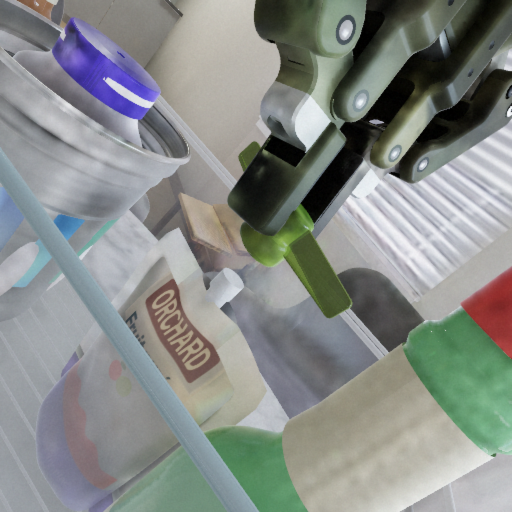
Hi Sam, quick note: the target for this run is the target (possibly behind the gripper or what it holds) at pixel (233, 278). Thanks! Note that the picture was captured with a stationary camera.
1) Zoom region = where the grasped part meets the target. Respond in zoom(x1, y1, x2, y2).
zoom(170, 170, 310, 310)
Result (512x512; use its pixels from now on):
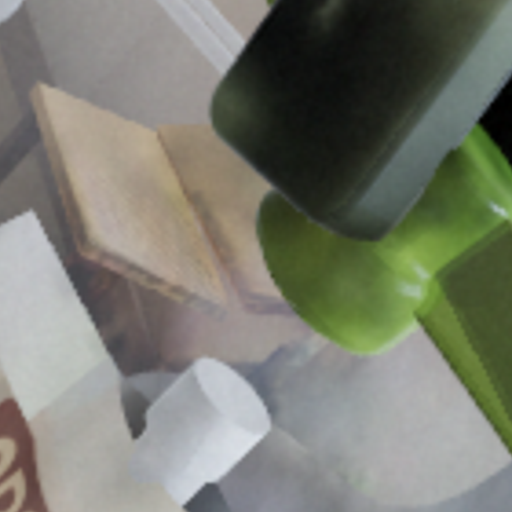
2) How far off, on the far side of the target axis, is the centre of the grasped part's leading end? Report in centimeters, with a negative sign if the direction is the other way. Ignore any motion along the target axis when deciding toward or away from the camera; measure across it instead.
-0.31
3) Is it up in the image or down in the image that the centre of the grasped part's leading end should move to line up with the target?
Down
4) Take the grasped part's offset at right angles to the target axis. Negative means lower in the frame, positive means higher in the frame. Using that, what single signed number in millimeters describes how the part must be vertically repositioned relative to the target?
-2.4 mm
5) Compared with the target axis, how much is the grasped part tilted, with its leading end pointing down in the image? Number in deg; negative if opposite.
-7
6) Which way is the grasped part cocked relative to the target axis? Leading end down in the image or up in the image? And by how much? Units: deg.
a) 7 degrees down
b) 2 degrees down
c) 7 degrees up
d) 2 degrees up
c
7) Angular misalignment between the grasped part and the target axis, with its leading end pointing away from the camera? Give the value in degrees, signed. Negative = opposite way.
5
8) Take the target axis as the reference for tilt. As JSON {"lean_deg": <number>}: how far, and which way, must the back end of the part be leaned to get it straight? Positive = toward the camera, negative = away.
{"lean_deg": -5}
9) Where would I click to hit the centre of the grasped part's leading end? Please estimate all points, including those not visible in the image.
(308,285)
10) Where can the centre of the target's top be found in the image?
(233,395)
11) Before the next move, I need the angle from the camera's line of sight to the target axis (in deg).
67 degrees
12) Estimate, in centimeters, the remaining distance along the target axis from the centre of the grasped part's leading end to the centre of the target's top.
1.43 cm
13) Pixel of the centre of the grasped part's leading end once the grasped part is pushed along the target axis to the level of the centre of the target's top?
(206,386)
